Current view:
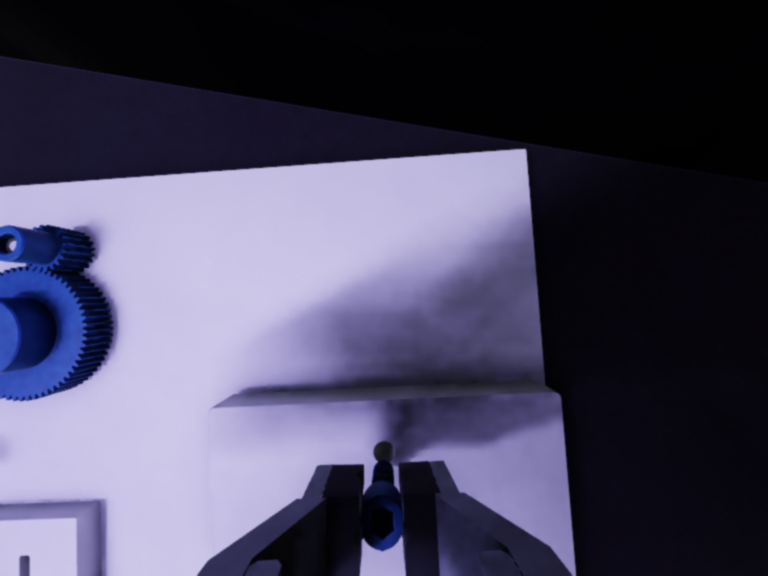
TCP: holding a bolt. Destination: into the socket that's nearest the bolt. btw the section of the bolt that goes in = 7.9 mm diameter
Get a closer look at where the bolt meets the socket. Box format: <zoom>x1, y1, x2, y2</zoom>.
<zoom>310, 406, 480, 576</zoom>
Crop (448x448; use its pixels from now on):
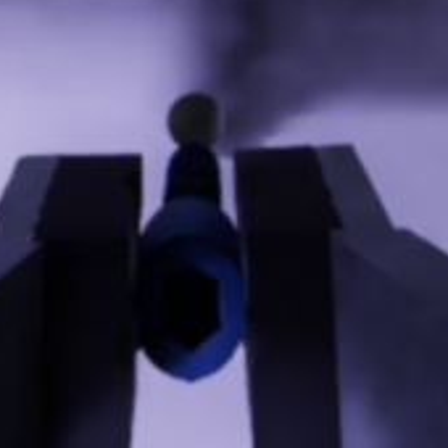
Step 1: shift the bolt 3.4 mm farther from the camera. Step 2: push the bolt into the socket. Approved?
Not yet. That move goes the wrong way. Tilt the bolt's rear end 14° farther from the camera, pivoting on its leading end. Shift the bolt 3.4 mm closer to the camera. Then push it straight in.
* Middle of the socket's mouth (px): (195, 122)
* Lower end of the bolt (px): (193, 172)
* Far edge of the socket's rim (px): (194, 151)
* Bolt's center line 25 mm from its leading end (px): (189, 286)
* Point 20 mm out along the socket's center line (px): (191, 233)
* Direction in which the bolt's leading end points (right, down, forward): [0.01, 0.28, 0.96]
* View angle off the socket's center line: 34°
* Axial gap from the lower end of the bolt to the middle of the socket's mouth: 5.7 mm
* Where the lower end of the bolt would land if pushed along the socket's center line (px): (194, 144)
